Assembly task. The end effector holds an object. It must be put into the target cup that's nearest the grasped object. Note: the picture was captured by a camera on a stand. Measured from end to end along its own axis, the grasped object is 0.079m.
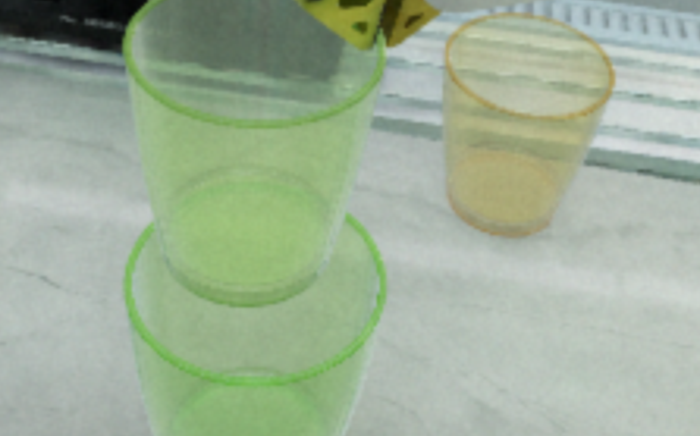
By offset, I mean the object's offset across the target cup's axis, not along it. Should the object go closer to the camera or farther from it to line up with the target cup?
Closer
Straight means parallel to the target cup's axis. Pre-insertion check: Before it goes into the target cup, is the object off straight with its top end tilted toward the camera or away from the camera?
Its top end is tilted 1.5° away from the camera.
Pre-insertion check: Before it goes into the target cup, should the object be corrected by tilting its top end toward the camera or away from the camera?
Its top end should be tilted 1.5° toward the camera.
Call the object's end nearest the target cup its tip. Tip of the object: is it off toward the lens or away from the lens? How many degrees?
Toward the lens, 1.5°
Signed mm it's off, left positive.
3.6 mm
